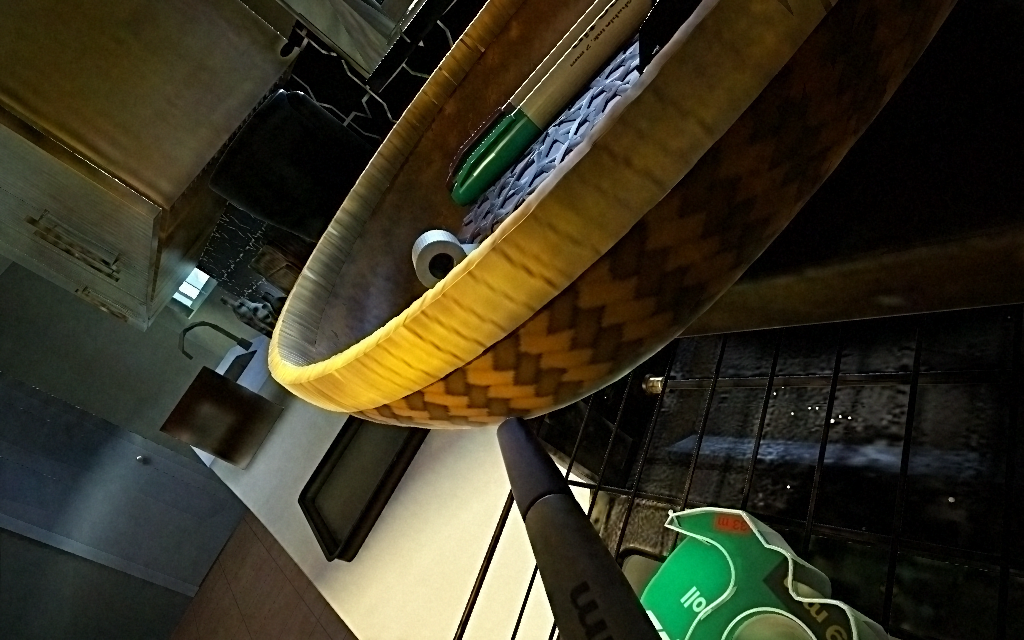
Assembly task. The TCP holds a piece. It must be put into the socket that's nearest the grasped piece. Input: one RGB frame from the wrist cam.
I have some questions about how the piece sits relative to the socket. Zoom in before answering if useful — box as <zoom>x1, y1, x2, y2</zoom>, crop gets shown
<zoom>200, 180, 630, 610</zoom>
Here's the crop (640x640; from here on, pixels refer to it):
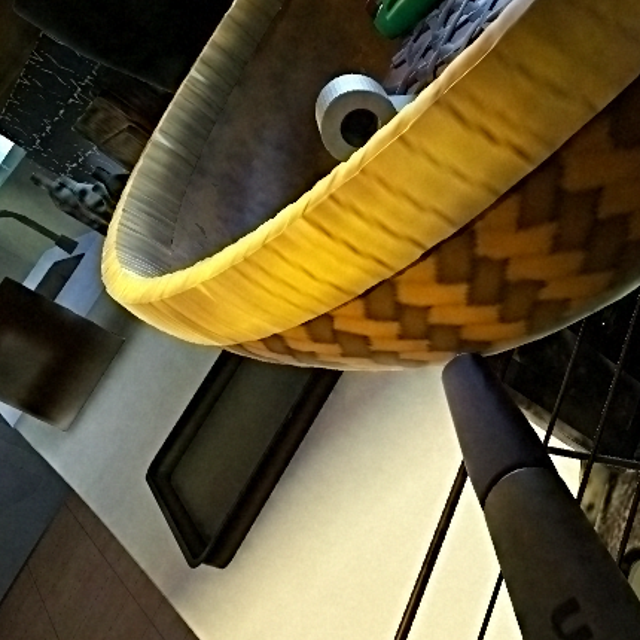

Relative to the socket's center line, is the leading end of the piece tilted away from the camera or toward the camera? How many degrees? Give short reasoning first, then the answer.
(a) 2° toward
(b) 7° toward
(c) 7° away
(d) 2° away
If it were straight, the piece would be seen about 35° from end-on
It's seen about 37° from end-on
Its rear end leans 37 - 35 = 2° away from the camera, so its leading end points toward the camera
So: a

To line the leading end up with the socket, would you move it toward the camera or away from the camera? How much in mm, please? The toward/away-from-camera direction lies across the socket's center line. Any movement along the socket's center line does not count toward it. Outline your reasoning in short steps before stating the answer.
Leading end at (465, 373), socket at (360, 128)
Gap along the axis ≈ 106.2 mm
Pushed straight in, it lands at (365, 143)
Its miss has a component of 15.5 px away from the camera
Scale that way ≈ 3.88 px/mm
Offset = 15.5 / 3.88 = 4.0 mm
So: toward, 4.0 mm
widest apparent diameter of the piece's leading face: 53 px
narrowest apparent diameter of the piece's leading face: 42 px
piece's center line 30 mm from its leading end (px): (539, 531)
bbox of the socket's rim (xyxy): [340, 108, 381, 148]
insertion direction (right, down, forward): [-0.23, -0.36, 0.90]
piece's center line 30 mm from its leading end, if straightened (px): (531, 526)
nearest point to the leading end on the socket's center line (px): (457, 349)
